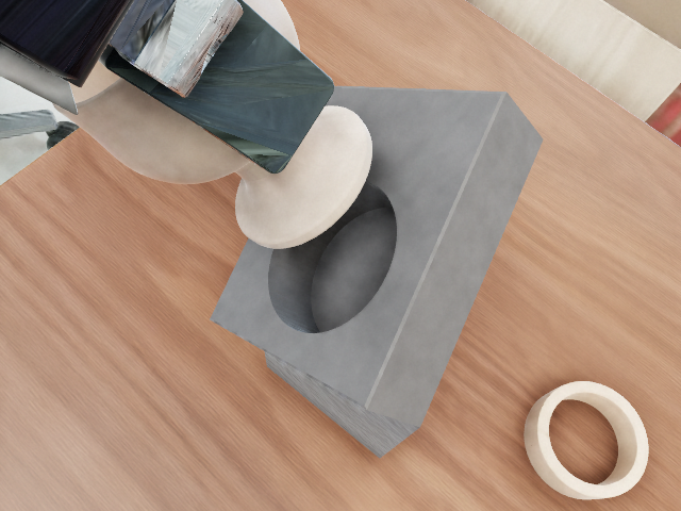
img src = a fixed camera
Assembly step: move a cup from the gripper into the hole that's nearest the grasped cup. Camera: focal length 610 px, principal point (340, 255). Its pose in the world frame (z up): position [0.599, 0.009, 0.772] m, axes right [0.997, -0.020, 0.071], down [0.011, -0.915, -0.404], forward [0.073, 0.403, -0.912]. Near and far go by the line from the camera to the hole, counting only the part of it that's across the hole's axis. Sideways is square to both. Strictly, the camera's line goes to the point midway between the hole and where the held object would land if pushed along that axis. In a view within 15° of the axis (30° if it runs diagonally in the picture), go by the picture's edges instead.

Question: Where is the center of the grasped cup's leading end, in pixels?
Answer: (306, 180)

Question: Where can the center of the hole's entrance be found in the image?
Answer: (327, 253)

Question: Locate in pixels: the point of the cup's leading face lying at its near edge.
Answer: (353, 207)

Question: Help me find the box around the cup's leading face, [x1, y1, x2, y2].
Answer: [245, 116, 374, 250]

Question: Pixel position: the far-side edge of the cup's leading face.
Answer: (268, 159)

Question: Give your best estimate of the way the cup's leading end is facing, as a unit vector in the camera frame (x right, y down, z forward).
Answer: [0.56, 0.47, 0.68]

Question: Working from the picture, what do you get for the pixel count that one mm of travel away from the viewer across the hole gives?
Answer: 2.5

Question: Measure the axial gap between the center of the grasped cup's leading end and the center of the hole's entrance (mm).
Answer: 15

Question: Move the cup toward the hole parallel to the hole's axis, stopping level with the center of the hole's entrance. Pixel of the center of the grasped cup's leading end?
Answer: (343, 206)

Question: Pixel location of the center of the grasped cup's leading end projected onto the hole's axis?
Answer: (289, 230)

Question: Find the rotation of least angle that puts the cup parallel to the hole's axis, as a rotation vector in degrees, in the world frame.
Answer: [4, -4, 4]

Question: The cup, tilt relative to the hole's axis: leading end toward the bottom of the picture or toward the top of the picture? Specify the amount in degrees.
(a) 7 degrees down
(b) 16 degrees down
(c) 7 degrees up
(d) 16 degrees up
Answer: a

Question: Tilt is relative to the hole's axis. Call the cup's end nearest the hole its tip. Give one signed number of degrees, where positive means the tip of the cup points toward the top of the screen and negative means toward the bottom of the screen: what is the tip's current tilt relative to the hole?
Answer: -7

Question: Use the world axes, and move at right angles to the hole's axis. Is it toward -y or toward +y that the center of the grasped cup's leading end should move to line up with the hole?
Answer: -y
